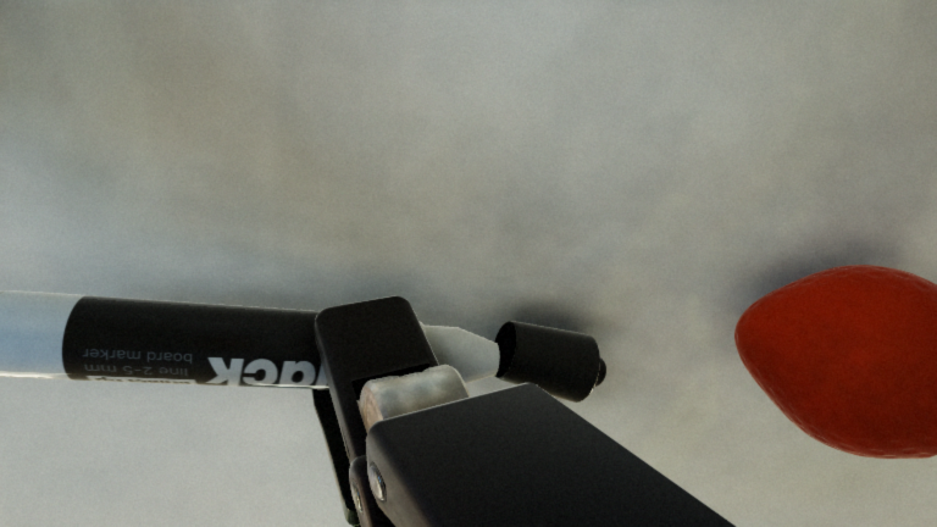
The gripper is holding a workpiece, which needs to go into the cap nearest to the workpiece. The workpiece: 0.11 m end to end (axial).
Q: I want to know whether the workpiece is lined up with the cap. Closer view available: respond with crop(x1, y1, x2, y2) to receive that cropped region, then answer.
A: crop(400, 270, 560, 430)
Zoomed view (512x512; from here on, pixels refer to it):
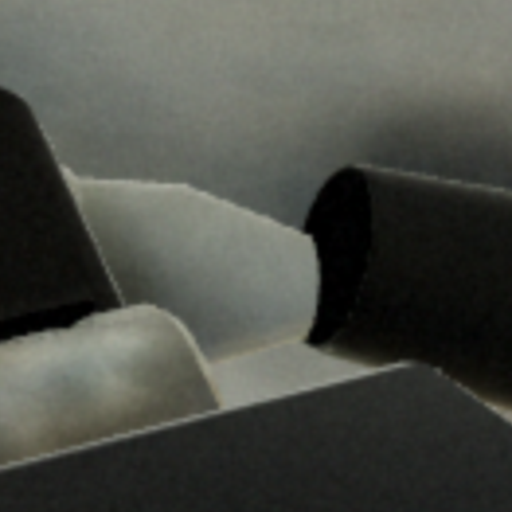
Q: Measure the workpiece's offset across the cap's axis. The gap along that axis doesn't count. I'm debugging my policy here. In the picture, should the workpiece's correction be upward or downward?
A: Upward
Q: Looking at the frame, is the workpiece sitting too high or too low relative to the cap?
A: Too low
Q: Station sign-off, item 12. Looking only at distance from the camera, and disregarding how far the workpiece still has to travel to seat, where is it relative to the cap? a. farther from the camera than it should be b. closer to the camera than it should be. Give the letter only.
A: b
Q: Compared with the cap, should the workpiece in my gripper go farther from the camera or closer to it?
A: It should go farther from the camera.
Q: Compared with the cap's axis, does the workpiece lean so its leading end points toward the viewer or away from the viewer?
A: toward
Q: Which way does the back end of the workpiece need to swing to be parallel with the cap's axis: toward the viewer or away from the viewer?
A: toward
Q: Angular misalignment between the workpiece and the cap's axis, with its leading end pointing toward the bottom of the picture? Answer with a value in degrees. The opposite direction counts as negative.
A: -10
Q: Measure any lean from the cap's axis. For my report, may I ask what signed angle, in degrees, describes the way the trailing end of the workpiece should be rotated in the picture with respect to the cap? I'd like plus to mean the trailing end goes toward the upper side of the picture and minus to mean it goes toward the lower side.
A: +10°
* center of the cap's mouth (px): (331,255)
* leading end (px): (303,286)
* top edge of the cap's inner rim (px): (350,167)
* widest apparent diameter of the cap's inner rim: 181 px
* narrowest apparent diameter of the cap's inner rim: 71 px
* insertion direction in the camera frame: [0.92, 0.26, 0.30]
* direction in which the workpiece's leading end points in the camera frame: [0.97, 0.09, 0.22]
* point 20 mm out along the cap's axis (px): (101,201)
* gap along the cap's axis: 4 mm
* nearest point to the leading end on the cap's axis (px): (283,244)
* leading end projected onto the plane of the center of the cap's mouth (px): (353,297)
